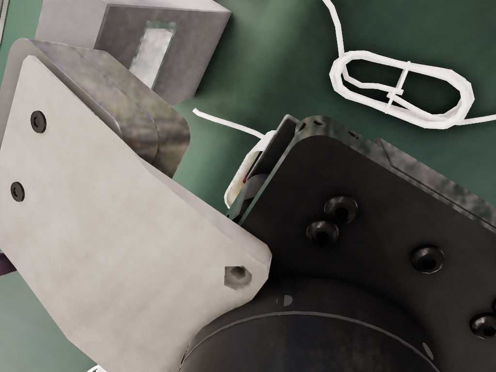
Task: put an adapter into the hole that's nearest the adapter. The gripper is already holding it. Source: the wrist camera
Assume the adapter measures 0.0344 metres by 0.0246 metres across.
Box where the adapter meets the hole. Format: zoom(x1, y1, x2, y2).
zoom(70, 20, 320, 270)
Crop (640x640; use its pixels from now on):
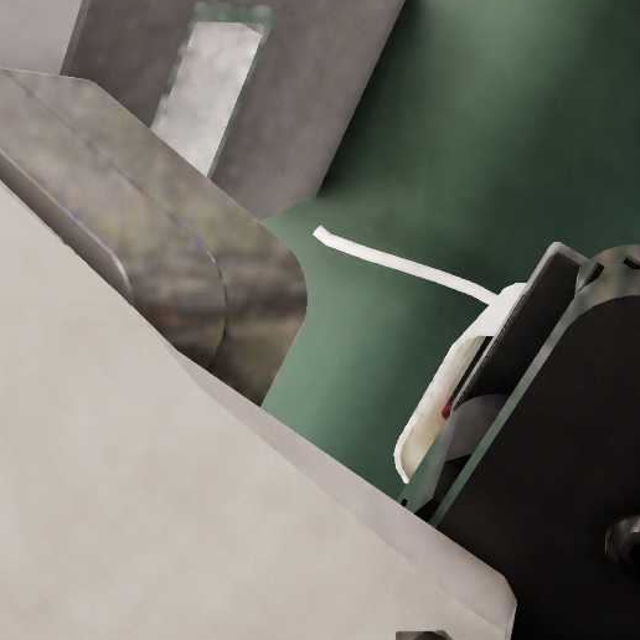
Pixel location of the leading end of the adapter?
[447, 365]
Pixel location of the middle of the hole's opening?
[197, 118]
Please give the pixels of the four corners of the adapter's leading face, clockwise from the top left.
[505, 273], [434, 396], [386, 459], [462, 327]
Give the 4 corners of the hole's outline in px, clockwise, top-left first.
[196, 21], [268, 19], [198, 196], [123, 222]
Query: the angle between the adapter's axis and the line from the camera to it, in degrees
86 deg
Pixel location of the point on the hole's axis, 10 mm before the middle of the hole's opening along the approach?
[247, 149]
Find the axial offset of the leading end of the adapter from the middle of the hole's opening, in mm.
57.8 mm
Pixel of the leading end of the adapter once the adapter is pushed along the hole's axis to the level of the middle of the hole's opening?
[158, 185]
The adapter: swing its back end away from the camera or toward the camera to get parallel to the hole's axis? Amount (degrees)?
Toward, 1 deg
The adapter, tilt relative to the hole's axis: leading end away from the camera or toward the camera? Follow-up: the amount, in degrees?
Toward, 1 deg
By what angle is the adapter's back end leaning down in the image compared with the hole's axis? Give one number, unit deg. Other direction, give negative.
0
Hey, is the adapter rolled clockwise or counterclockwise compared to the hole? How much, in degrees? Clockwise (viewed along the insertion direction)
Counterclockwise, 7 deg
